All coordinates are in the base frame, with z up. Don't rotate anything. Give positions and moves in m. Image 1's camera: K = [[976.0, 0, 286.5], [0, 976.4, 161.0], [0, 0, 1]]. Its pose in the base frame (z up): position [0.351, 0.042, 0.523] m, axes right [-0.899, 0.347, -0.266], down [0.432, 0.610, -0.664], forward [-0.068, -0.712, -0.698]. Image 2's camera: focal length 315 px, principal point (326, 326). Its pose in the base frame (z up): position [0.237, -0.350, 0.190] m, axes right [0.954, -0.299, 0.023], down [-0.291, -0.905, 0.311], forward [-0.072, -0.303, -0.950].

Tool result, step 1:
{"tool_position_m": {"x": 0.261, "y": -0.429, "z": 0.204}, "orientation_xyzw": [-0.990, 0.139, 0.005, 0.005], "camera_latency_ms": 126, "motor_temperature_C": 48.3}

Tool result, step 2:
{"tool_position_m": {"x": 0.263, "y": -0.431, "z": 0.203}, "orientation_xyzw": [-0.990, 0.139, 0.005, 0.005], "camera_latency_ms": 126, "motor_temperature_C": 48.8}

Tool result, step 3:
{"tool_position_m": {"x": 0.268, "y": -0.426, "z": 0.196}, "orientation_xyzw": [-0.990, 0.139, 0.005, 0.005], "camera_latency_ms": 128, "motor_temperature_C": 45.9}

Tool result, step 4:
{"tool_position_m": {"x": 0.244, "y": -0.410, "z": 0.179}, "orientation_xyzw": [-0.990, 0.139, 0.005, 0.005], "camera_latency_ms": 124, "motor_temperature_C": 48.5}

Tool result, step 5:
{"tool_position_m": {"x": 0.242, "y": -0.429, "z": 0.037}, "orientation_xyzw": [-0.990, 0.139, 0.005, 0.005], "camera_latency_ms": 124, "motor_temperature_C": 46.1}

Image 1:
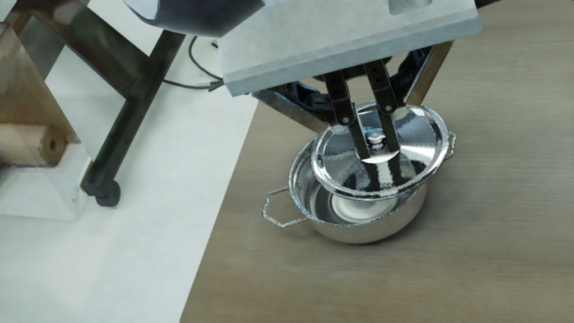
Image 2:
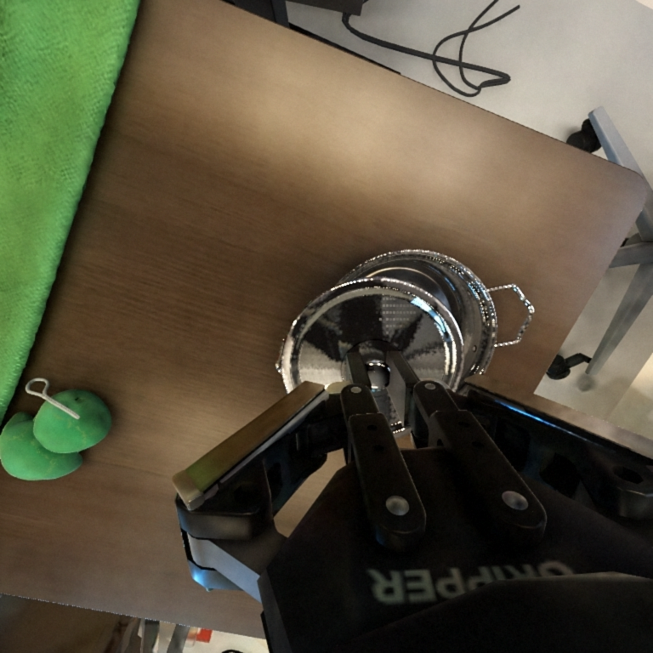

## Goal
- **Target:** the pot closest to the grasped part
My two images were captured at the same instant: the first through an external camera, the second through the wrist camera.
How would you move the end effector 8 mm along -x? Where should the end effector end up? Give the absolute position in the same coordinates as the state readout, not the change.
{"x": 0.234, "y": -0.429, "z": 0.037}

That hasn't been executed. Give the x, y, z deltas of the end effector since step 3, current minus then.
{"x": -0.026, "y": -0.003, "z": -0.159}

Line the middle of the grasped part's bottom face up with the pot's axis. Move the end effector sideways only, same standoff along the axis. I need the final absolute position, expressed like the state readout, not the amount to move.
{"x": 0.263, "y": -0.423, "z": 0.037}
